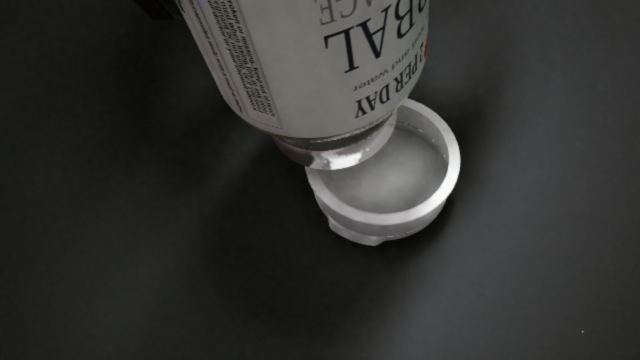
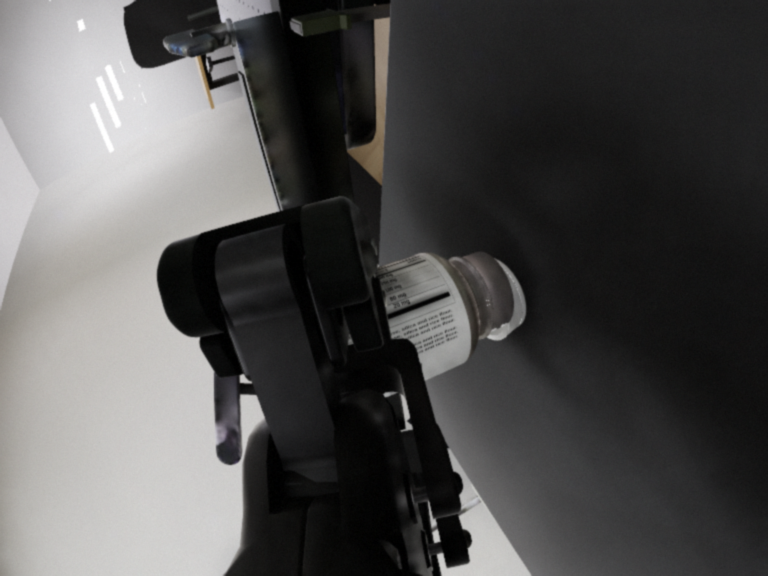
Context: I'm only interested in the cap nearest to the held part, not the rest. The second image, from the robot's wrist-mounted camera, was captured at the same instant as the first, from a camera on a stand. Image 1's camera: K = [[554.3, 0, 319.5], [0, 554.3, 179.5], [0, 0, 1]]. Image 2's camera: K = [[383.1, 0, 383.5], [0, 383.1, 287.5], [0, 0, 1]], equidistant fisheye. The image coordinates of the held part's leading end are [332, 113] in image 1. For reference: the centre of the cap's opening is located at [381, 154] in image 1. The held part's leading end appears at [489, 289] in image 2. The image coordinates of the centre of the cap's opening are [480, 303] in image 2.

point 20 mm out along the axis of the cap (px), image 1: [384, 107]
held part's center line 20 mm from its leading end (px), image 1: [322, 66]
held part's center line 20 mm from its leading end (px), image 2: [451, 304]
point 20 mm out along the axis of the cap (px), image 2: [447, 320]
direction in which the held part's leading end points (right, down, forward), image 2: [0.91, -0.31, 0.28]
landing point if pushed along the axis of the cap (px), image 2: [493, 287]
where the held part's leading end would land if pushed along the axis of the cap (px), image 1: [332, 119]
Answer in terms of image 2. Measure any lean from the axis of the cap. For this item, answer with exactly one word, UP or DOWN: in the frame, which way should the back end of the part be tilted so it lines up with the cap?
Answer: DOWN
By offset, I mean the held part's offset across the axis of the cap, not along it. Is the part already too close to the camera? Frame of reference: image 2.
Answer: Yes
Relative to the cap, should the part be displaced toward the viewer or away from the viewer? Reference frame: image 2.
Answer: Away from the viewer
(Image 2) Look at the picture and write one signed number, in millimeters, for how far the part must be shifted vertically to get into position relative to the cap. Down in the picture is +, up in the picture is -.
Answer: +3.9 mm
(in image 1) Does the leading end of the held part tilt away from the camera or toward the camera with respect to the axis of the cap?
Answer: away
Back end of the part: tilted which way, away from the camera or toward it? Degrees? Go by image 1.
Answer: Toward the camera, 2°
